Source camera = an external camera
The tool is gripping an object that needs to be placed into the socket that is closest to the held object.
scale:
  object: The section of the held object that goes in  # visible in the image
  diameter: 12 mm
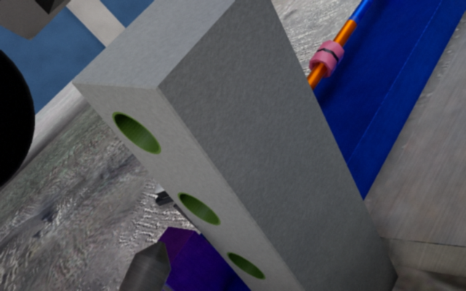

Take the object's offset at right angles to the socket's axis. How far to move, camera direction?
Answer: 9.1 mm toward the camera.
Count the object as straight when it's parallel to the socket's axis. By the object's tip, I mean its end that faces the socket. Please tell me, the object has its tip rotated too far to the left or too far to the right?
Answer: Too far to the left.
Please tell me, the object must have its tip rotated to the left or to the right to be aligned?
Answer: To the right.
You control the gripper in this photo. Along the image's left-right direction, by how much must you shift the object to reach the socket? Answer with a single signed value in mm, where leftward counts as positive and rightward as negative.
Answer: -3.2 mm
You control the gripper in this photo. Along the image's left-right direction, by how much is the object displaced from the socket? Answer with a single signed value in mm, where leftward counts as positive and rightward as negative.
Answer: +3.2 mm
